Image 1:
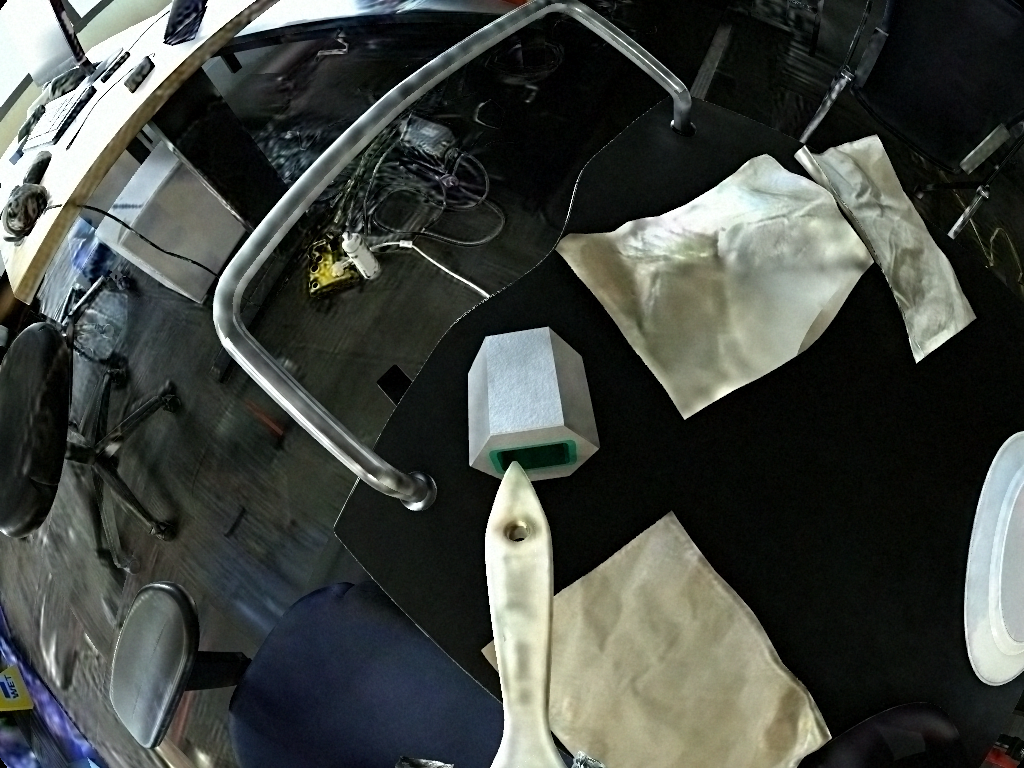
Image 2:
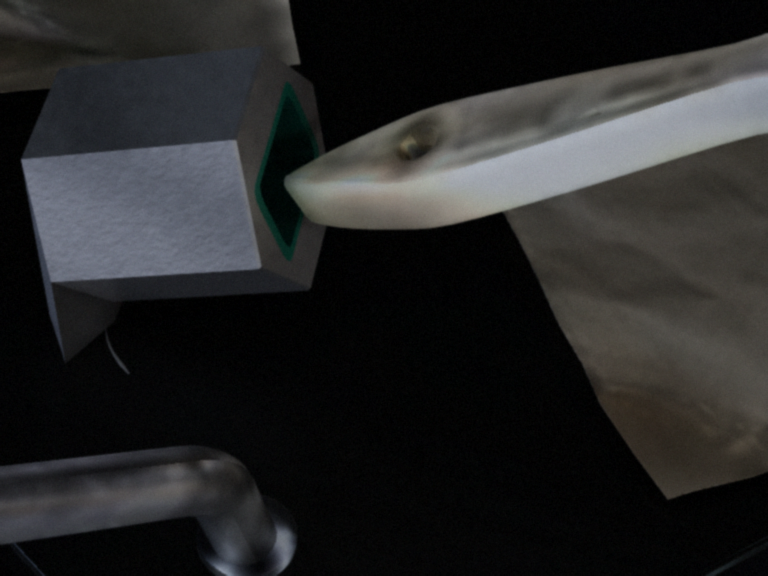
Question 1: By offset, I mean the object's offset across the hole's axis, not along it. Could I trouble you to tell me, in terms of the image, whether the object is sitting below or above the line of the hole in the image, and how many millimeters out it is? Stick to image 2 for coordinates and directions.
Below, 5.8 mm
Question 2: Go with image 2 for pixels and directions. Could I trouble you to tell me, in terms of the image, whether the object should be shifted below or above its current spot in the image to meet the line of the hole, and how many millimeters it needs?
Above, 5.8 mm
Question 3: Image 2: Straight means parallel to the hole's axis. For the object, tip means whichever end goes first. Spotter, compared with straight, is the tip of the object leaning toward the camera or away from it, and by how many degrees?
Away from the camera, 9°
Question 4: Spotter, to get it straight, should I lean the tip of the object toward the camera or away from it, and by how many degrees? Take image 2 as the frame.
Toward the camera, 9°
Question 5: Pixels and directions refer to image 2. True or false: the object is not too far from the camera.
True
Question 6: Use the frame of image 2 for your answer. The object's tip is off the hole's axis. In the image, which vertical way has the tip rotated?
Down
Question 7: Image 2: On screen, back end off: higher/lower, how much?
Higher, 9°
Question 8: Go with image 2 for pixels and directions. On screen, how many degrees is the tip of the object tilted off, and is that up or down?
9°, down
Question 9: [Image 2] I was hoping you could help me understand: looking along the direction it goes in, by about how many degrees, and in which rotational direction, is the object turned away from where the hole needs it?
3° clockwise
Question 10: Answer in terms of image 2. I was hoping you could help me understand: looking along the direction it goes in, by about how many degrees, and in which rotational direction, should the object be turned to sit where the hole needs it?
3° counterclockwise
